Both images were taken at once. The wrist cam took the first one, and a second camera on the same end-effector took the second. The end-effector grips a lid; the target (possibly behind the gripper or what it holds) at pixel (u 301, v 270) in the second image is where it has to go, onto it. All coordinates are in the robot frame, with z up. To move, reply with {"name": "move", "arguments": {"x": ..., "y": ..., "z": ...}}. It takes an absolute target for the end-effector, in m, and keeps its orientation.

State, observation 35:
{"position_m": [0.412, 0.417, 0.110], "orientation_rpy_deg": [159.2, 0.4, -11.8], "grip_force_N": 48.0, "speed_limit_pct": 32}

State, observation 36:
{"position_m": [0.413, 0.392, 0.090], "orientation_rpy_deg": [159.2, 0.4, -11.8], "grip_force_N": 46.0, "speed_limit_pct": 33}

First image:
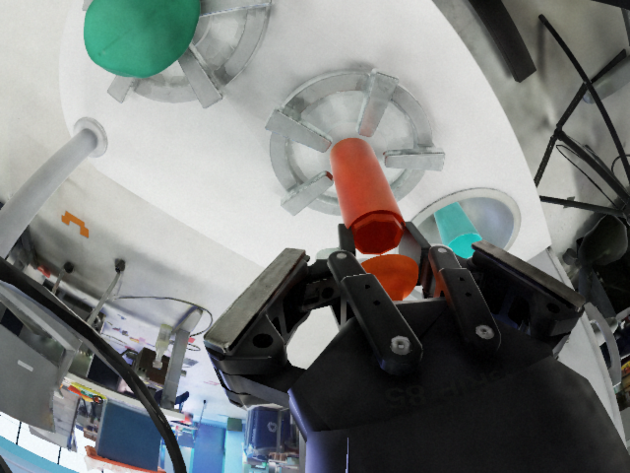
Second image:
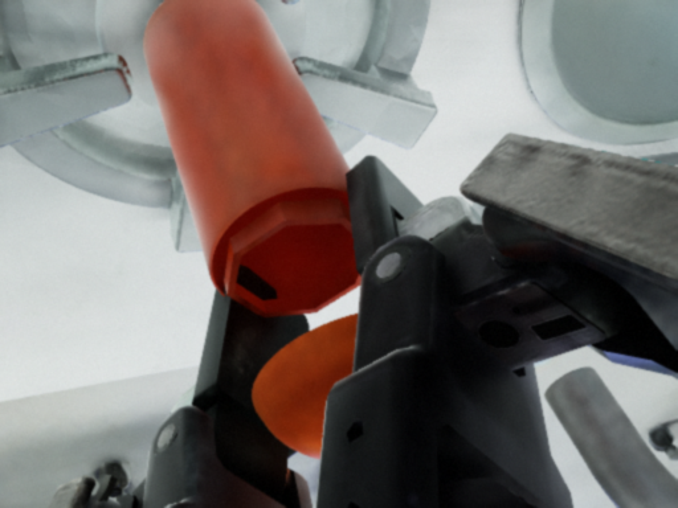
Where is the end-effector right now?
[0.413, 0.392, 0.090]
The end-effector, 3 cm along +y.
{"name": "move", "arguments": {"x": 0.413, "y": 0.422, "z": 0.090}}
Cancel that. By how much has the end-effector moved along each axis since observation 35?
[0.001, -0.025, -0.020]
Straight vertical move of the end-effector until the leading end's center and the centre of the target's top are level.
{"name": "move", "arguments": {"x": 0.413, "y": 0.392, "z": 0.068}}
